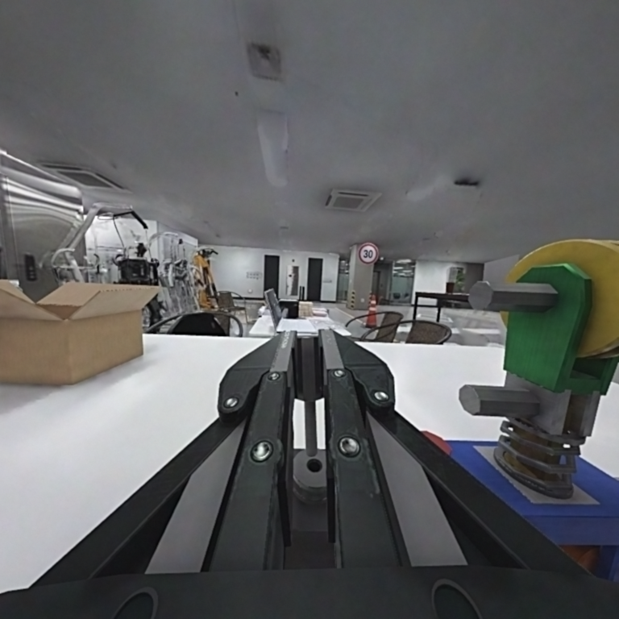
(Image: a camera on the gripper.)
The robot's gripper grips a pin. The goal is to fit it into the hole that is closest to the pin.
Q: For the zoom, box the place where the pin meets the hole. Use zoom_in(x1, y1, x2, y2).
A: zoom_in(240, 380, 400, 540)
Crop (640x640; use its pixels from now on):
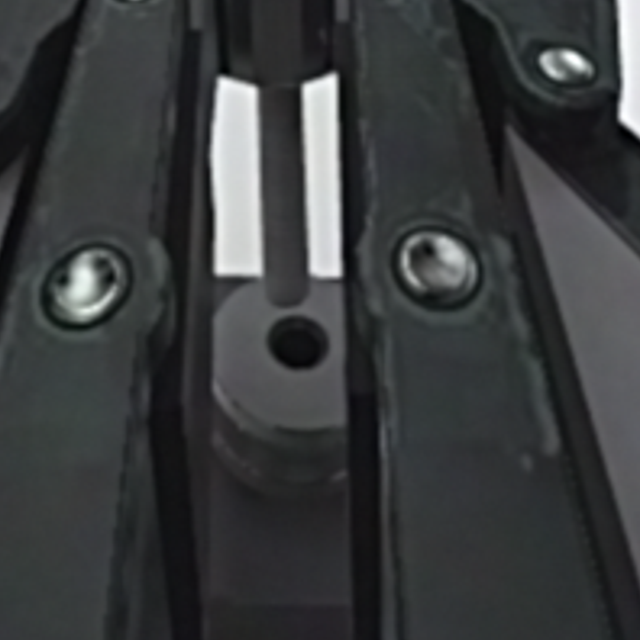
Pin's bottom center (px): (286, 298)
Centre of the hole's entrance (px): (298, 342)
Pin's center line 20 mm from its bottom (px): (280, 122)
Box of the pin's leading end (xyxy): [262, 285, 311, 312]
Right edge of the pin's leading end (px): (311, 298)
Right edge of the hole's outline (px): (325, 345)
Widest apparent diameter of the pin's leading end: 50 px
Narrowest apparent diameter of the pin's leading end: 28 px
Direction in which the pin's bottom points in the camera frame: [0.04, 0.99, -0.16]
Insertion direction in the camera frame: [-0.05, 0.99, 0.12]
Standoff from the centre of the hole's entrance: 14.8 mm
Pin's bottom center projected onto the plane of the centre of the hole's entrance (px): (280, 407)
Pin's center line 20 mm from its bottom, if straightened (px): (295, 144)
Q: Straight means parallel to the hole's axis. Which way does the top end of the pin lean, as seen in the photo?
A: Left
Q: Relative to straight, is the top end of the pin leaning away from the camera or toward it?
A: It leans 16 degrees away from the camera.
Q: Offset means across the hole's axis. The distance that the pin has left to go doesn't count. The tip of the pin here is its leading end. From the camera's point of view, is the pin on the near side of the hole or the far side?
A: The near side.
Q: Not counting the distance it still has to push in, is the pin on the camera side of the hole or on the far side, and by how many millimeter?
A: On the camera side, 9.3 mm.
